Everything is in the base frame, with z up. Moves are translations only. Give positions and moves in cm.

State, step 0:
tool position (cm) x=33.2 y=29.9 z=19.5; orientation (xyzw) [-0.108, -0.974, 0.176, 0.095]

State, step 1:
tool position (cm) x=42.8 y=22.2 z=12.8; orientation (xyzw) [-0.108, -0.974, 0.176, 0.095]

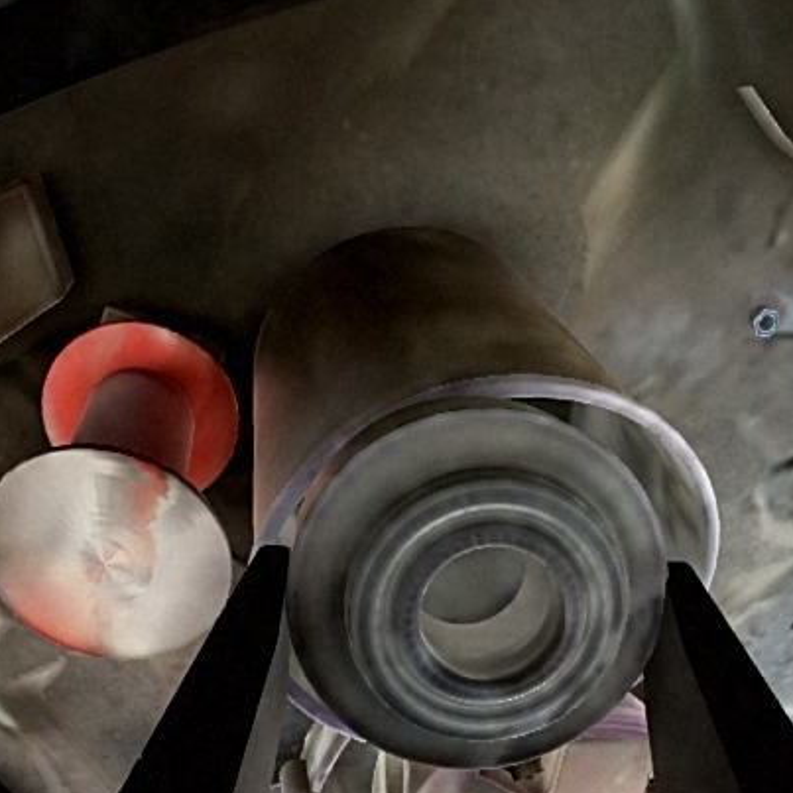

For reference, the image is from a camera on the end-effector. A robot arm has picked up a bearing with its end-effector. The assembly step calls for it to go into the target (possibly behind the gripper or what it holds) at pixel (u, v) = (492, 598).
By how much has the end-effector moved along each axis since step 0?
x=9.6 y=-7.7 z=-6.7

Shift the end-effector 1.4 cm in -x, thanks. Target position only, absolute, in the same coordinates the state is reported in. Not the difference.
x=41.4 y=22.2 z=12.8

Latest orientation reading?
[-0.108, -0.974, 0.176, 0.095]
